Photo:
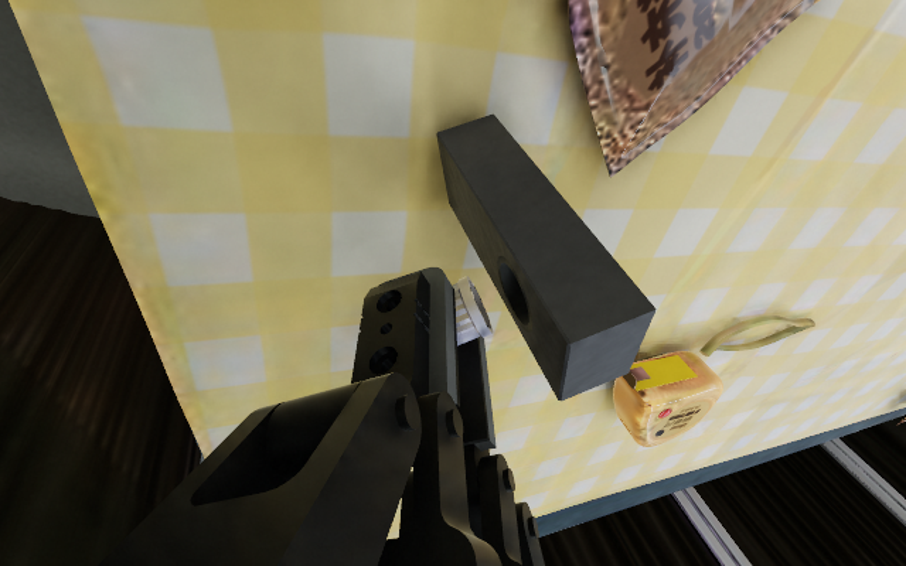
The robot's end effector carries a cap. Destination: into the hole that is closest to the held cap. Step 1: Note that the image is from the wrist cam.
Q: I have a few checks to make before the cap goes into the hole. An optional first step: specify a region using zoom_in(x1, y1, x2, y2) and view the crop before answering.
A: zoom_in(430, 220, 580, 370)
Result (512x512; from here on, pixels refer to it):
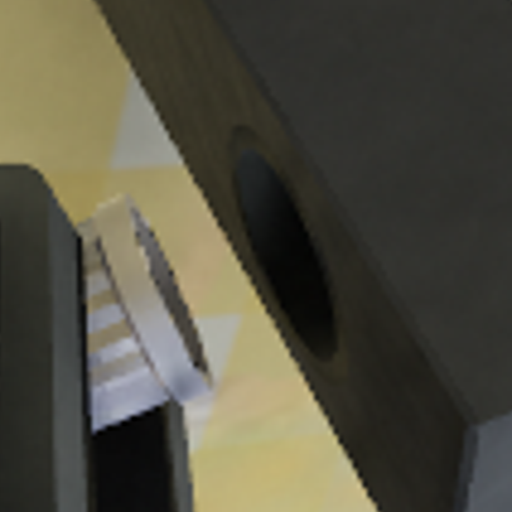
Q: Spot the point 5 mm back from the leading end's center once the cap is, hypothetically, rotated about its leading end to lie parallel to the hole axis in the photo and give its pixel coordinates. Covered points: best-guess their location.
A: x=111, y=313
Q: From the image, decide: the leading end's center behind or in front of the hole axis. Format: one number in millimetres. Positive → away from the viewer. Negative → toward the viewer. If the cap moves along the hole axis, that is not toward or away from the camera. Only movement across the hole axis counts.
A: 1.8
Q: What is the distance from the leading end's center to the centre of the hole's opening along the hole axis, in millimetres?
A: 9.3
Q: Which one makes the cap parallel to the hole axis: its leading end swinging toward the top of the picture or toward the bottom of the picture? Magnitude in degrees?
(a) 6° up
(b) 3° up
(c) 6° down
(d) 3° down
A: d
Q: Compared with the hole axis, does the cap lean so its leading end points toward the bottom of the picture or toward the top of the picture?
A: Up
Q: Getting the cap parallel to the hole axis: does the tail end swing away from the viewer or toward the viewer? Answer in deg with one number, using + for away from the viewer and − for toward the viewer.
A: -15
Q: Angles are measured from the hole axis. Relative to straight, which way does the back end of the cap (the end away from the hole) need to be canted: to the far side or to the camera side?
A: Camera side
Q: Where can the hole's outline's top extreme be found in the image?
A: x=243, y=149
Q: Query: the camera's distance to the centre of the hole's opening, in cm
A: 11.6 cm
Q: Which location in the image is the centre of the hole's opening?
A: x=285, y=255
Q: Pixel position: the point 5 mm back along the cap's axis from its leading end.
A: x=113, y=316
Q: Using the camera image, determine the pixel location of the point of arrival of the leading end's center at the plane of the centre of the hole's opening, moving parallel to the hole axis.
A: x=277, y=250
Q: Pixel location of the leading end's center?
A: x=170, y=291
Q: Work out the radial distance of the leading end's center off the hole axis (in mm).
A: 1.9
